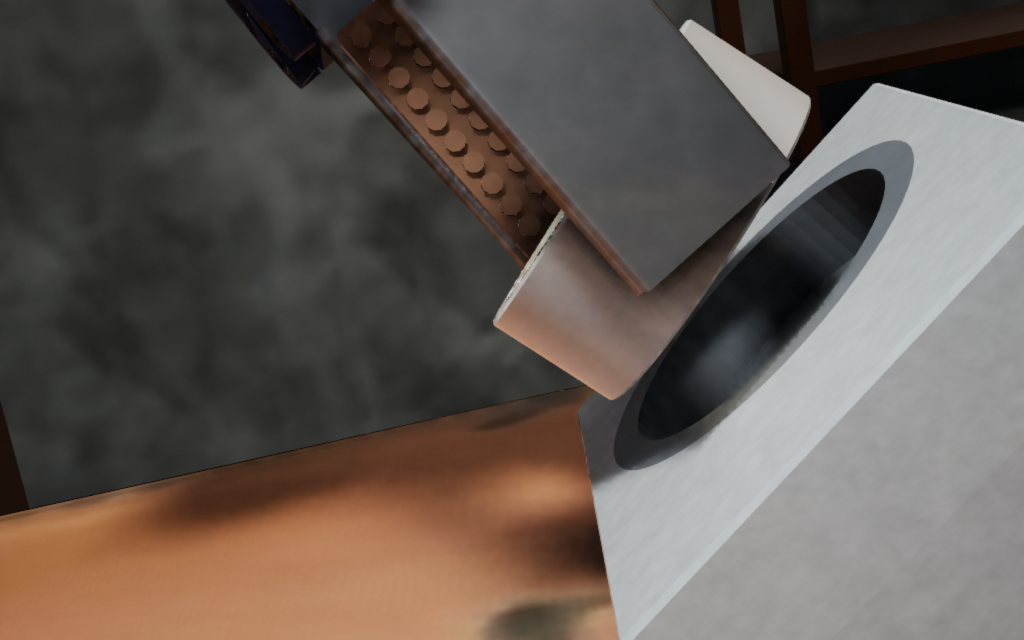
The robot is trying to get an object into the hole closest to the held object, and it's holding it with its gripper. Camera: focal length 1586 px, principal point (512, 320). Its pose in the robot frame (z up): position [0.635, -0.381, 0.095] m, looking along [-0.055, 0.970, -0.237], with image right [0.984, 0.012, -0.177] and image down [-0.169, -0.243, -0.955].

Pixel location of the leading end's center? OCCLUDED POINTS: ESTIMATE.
(708, 250)

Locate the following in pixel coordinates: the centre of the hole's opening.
(756, 302)

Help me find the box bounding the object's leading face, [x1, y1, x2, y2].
[610, 97, 812, 400]

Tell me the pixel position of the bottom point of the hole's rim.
(639, 433)

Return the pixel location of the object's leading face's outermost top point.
(809, 97)

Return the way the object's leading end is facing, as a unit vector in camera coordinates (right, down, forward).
[0.84, 0.54, 0.03]

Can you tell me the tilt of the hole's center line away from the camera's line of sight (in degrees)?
76 deg

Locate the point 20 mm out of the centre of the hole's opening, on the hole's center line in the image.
(644, 205)

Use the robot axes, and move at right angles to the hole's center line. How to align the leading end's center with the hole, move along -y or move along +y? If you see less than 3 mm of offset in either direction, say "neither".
+y

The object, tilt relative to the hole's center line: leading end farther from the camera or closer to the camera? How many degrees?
closer, 6 deg

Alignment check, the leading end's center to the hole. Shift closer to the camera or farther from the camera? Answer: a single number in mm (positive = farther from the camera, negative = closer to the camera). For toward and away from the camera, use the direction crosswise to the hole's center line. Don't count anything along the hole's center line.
6.8

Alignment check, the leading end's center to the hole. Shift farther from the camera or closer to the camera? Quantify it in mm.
farther, 6.8 mm

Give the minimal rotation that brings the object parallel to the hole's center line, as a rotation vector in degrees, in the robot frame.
[4, 9, 3]

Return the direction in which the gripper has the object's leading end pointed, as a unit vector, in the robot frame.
[0.73, -0.09, -0.67]

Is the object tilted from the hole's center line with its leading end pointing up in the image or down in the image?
up
